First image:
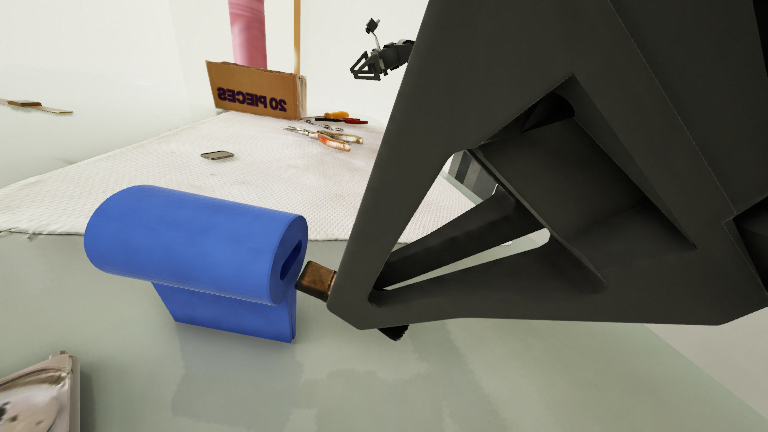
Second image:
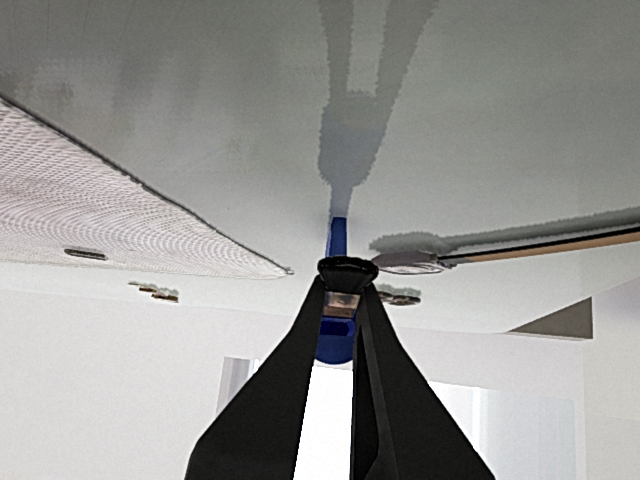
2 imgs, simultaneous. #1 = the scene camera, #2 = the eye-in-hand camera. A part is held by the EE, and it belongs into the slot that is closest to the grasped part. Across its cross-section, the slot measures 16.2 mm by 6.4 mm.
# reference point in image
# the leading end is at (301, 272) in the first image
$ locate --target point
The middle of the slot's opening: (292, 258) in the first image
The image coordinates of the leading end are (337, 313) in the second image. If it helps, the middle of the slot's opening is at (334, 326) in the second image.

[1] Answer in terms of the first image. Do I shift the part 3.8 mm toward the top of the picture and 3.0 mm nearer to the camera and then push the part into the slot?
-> No. Tilt the part's back end 12° toward the top of the picture and 14° nearer to the camera, pivoting on its leading end. Twist it 3° anticlockwise, as seen from its back end. Then make that move, and push it straight in.
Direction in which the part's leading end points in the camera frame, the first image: [-0.87, -0.45, -0.18]
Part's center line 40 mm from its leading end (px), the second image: (349, 262)
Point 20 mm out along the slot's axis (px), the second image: (339, 324)
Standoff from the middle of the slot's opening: 3.3 mm
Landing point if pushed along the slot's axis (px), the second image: (337, 314)
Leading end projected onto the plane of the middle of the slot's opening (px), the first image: (291, 271)
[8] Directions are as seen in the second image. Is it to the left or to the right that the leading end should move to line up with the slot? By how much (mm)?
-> Left, 1.0 mm
